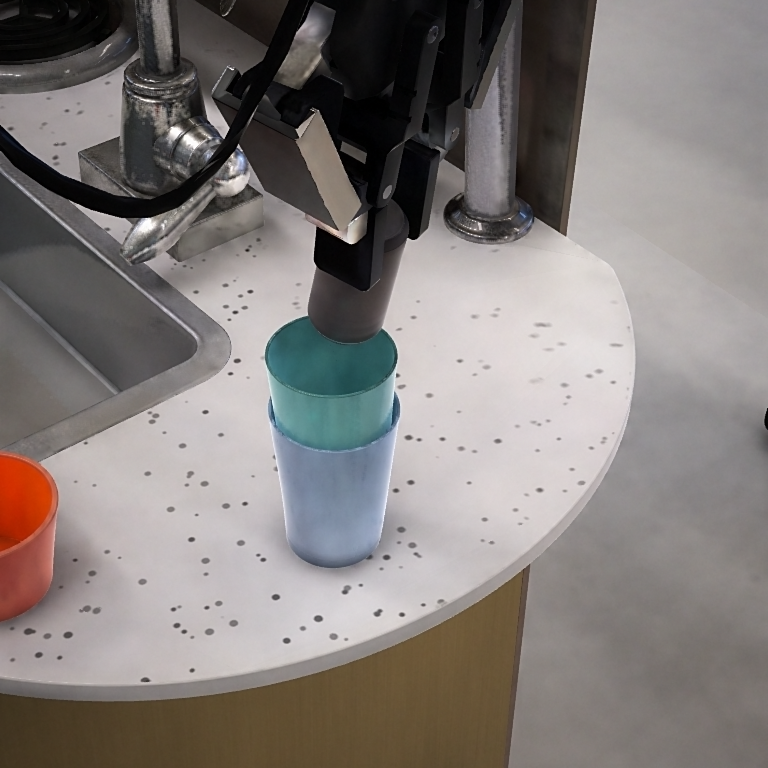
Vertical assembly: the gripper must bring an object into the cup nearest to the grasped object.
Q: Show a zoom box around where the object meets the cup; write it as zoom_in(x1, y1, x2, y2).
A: zoom_in(230, 230, 480, 480)
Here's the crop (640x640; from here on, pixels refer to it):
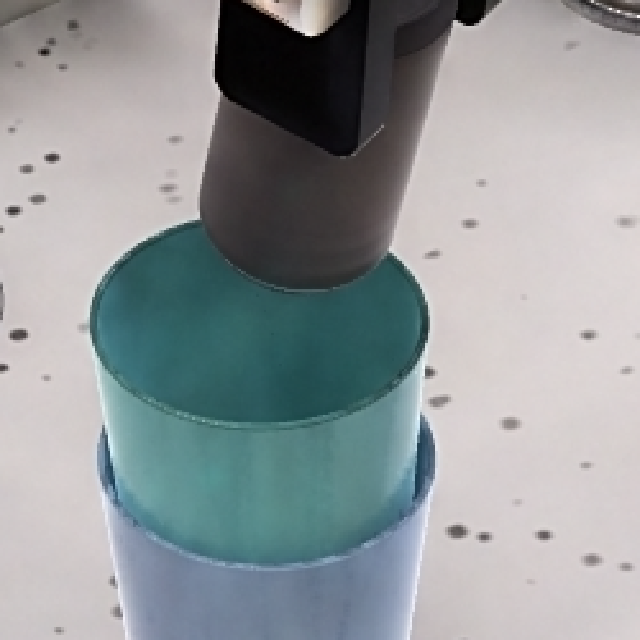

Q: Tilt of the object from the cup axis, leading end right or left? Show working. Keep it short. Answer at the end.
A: Leading end at (292, 230)
10 mm back along its center line: (304, 183)
If it were straight, that would be at (292, 172)
The difference has a component of 11.5 px right
At about 7.24 px/mm, that's 11.5 / 7.24 = 1.6 mm
Its top leans asin(1.6 / 10) = 9° that way, so its leading end points left
Answer: left

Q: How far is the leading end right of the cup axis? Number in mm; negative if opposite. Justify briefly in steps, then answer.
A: Leading end at (292, 230), cup at (260, 318)
Gap along the axis ≈ 9.5 mm
Pushed straight in, it lands at (292, 283)
Its miss has a component of 32.9 px right
Scale that way ≈ 7.12 px/mm
Offset = 32.9 / 7.12 = 4.6 mm
Answer: 4.6

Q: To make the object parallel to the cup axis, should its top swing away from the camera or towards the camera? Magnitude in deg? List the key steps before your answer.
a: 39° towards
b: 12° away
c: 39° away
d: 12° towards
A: Leading end at (292, 230)
10 mm back along its center line: (304, 183)
If it were straight, that would be at (292, 172)
The difference has a component of 8.7 px towards the camera
At about 4.35 px/mm, that's 8.7 / 4.35 = 2.0 mm
Its top leans asin(2.0 / 10) = 12° that way, so its leading end points away from the camera
Answer: b

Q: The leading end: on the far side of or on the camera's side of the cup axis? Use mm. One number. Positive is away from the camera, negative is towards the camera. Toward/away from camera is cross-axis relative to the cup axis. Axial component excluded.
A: 7.9

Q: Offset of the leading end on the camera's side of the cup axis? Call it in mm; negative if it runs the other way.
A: -7.9
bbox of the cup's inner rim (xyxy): [99, 219, 420, 423]
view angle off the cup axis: 51°
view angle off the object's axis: 42°
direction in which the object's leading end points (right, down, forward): [-0.18, 0.62, 0.77]
